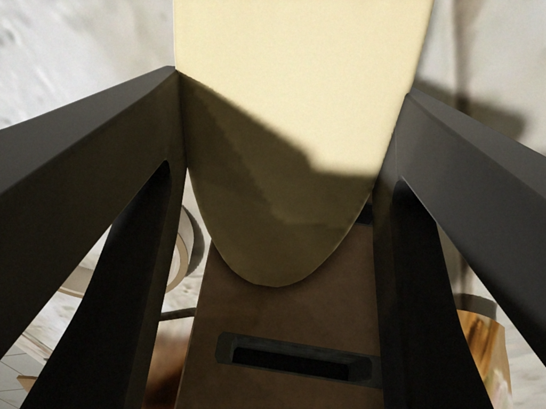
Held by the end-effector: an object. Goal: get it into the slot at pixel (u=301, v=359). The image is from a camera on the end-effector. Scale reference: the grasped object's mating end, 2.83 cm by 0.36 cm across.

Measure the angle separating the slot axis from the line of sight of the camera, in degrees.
9°

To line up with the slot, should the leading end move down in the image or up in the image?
down

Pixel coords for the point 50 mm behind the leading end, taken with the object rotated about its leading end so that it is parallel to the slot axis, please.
(289, 171)

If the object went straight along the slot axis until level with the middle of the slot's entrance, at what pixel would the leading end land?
(265, 283)

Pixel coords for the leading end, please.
(266, 280)

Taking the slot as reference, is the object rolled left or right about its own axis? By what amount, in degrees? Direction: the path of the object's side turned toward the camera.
0°

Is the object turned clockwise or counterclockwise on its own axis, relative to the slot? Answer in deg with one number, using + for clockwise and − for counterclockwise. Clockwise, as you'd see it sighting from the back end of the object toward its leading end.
0

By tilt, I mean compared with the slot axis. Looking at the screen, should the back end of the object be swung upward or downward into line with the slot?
downward

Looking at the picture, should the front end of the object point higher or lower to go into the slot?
higher

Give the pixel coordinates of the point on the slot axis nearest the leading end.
(303, 358)

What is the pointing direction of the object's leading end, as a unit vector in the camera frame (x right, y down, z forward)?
[-0.08, 0.71, 0.70]

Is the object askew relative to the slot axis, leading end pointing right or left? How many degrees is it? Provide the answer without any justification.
left, 1°

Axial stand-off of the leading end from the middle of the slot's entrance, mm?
Unclear when looking along the axis: roughly 0 to 7 mm. A look from the side would settle it.

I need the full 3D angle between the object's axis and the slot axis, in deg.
21°
